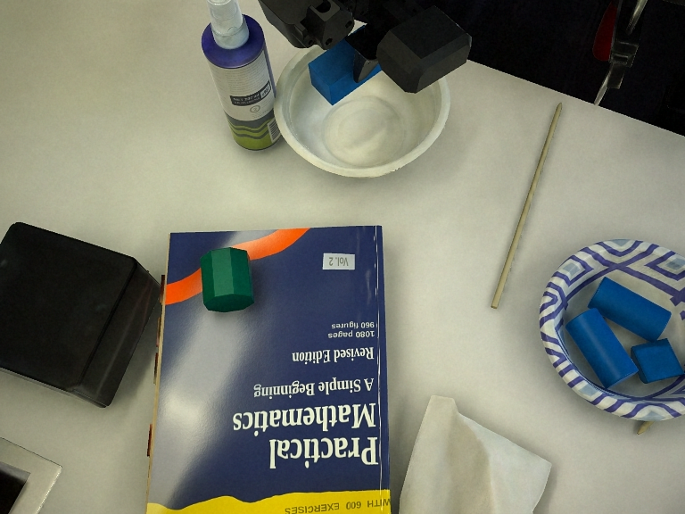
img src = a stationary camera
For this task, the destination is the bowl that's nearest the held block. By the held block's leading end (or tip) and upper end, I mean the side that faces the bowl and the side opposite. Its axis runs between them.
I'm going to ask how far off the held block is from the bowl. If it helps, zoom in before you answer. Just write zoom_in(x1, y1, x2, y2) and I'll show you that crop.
zoom_in(170, 0, 530, 360)
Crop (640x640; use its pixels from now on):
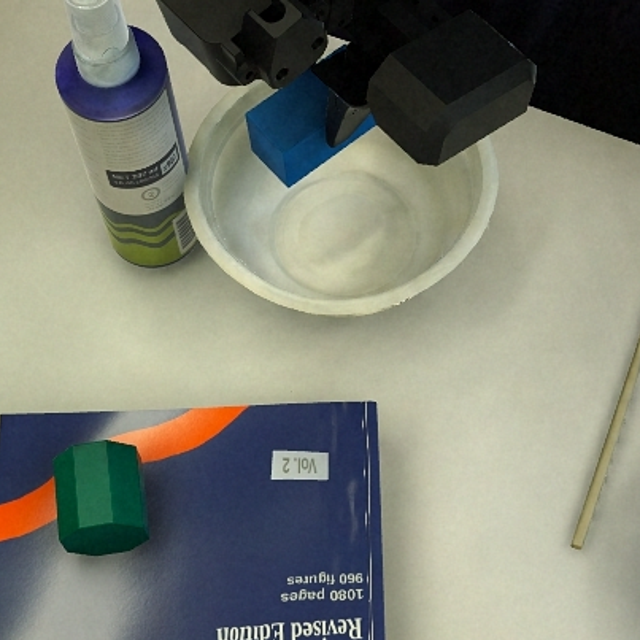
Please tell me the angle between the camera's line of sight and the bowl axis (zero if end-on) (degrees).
34
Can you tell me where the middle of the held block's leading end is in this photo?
(318, 135)
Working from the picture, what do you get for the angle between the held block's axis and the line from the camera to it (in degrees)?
35
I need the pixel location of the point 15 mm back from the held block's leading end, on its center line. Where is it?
(316, 116)
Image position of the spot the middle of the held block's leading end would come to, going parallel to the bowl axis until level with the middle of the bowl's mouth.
(320, 164)
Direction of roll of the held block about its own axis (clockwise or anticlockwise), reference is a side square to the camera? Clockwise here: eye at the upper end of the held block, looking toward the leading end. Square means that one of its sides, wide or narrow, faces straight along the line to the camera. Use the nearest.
anticlockwise
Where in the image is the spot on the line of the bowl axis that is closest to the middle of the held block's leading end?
(337, 146)
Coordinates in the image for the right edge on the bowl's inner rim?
(480, 164)
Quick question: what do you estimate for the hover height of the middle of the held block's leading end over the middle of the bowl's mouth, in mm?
24.6
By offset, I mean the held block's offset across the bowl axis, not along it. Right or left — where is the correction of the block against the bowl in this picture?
Right
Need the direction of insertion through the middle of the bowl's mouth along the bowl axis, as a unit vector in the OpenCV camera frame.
[0.06, 0.39, 0.92]
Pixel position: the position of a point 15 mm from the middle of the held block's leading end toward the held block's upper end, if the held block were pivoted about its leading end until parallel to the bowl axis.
(316, 116)
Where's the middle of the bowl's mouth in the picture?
(339, 175)
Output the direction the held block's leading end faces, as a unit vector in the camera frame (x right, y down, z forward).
[0.07, 0.37, 0.92]
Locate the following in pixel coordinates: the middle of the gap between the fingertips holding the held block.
(318, 121)
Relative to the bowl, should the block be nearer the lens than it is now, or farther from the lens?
Nearer
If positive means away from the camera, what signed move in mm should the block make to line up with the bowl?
-7.3 mm
